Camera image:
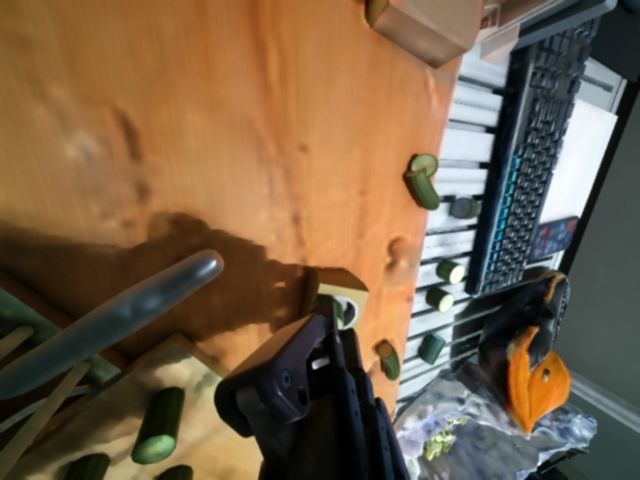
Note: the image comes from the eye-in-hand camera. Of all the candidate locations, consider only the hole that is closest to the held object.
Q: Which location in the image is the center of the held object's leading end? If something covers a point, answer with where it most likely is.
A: x=326, y=310

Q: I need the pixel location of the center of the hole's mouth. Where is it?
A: x=338, y=313

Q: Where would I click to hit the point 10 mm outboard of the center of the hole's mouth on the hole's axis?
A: x=340, y=320

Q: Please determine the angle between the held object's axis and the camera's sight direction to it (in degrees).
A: 37.4°

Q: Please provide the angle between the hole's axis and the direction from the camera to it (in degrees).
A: 35.4°

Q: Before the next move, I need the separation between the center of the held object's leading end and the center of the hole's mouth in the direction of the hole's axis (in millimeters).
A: 3.7 mm

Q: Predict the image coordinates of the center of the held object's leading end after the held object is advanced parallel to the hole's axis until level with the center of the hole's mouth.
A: x=326, y=308

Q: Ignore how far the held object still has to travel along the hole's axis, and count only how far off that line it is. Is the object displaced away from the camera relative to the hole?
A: No

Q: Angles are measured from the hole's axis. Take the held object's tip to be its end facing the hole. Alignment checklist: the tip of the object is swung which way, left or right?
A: right

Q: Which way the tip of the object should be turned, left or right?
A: It should be turned to the left.

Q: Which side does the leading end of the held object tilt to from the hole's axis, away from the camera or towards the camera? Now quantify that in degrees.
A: towards, 2.2°

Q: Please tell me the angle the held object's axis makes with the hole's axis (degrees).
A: 9.1°
